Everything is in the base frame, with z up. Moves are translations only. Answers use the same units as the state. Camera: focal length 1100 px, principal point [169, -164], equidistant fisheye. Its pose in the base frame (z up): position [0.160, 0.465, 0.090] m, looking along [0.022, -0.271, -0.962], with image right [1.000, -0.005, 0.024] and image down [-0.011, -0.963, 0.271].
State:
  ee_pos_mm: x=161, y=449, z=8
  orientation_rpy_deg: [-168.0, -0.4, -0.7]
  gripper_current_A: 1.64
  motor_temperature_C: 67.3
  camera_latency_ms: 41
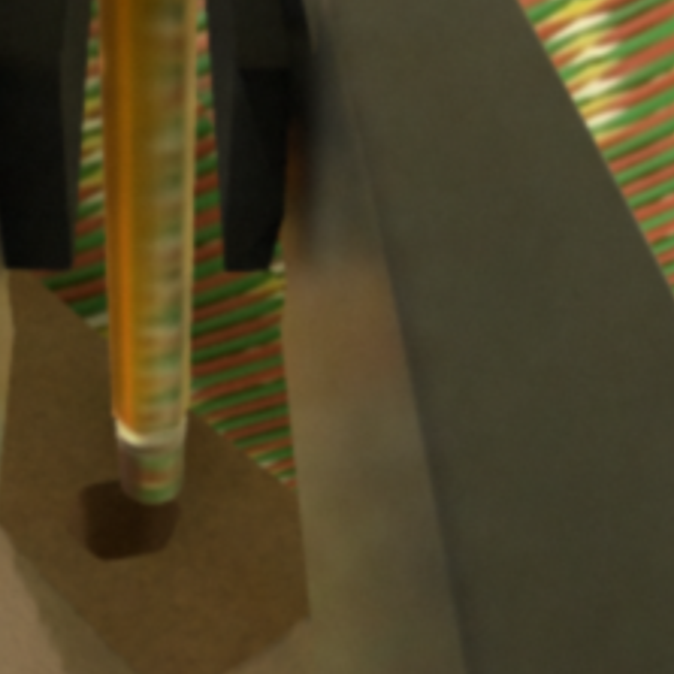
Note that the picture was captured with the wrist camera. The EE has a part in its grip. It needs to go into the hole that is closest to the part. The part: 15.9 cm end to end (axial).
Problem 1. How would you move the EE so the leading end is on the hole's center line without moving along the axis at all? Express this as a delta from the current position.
x=-3, y=0, z=0
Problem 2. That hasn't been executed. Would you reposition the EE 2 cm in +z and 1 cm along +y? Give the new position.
x=161, y=459, z=28
